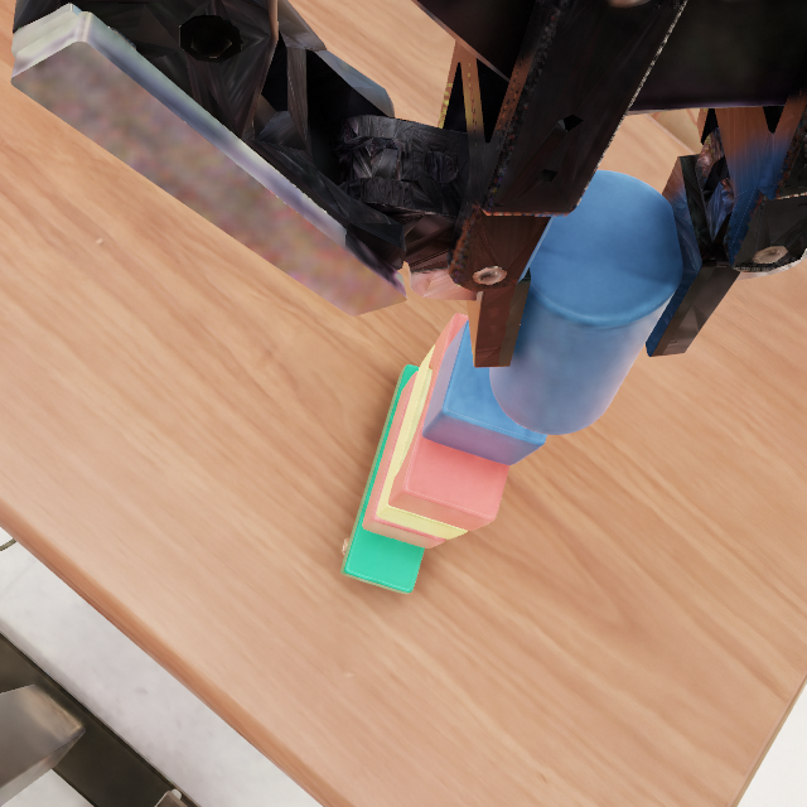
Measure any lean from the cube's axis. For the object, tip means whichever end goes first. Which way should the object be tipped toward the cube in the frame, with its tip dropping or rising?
rising
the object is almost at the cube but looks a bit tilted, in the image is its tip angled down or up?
its tip is angled down.
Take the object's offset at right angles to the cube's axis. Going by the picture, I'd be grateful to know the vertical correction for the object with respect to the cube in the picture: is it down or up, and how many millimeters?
Up, 7 mm
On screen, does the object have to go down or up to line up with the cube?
Up
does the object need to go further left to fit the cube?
yes
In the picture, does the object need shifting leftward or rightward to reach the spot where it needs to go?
It needs shifting leftward.
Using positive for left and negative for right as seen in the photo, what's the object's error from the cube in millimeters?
-2 mm
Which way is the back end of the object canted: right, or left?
It's canted left.
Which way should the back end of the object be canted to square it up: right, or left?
It should be canted right.
